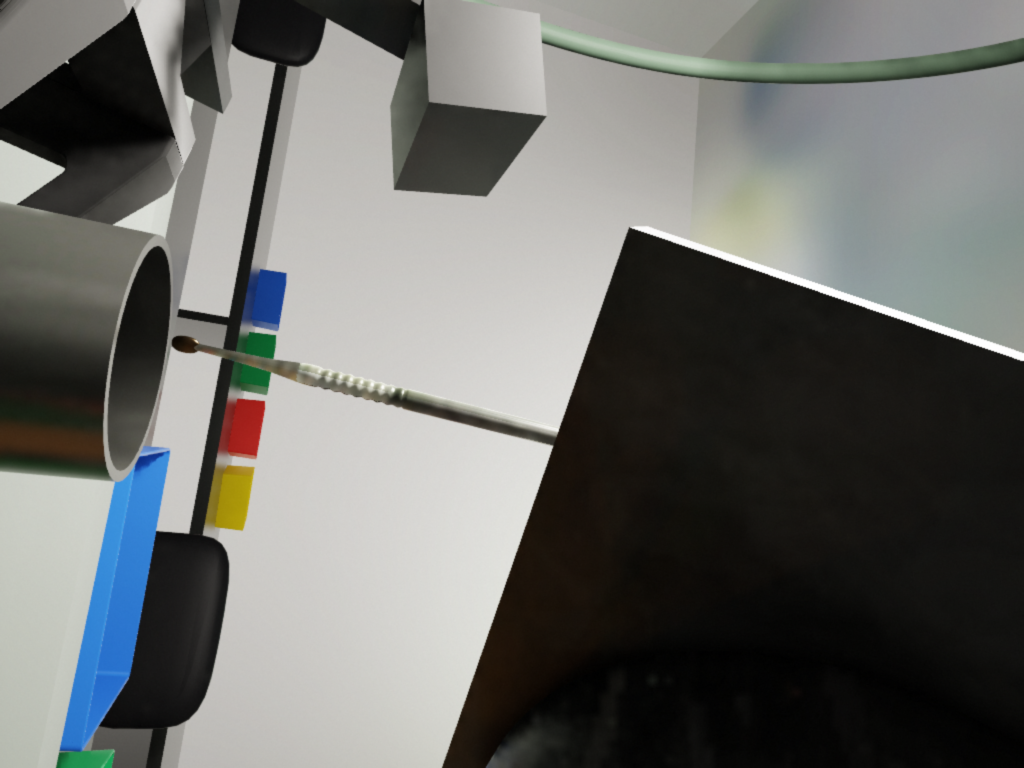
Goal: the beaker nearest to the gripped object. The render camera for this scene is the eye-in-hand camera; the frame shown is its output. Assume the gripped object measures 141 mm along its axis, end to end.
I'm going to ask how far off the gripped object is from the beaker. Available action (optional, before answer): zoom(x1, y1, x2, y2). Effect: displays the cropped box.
zoom(0, 80, 490, 570)
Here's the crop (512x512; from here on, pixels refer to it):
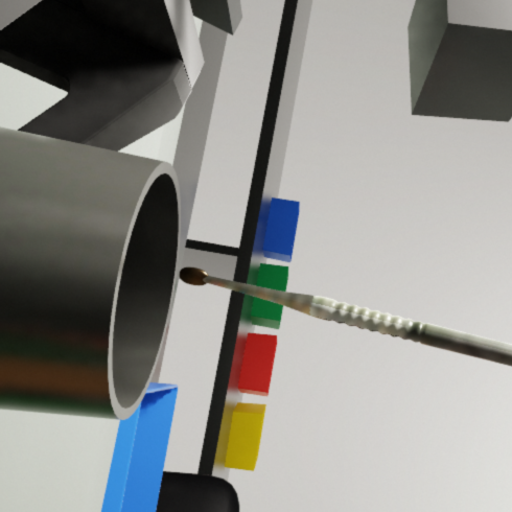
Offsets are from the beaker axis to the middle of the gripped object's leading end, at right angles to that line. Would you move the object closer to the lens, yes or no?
Yes
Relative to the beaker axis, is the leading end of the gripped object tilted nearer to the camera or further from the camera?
Further
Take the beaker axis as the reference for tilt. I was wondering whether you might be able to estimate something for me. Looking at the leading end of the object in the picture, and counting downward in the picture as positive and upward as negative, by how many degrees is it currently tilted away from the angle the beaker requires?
-5°
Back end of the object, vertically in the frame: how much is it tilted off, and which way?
5°, down
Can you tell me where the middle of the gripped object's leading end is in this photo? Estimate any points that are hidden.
[179, 273]
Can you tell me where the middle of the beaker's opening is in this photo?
[149, 290]
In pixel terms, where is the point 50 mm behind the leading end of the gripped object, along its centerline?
[445, 339]
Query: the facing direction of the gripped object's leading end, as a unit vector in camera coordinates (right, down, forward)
[-0.96, -0.25, -0.12]
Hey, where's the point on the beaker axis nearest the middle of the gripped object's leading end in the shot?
[173, 294]
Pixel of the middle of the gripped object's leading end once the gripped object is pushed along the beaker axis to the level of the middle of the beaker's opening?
[156, 269]
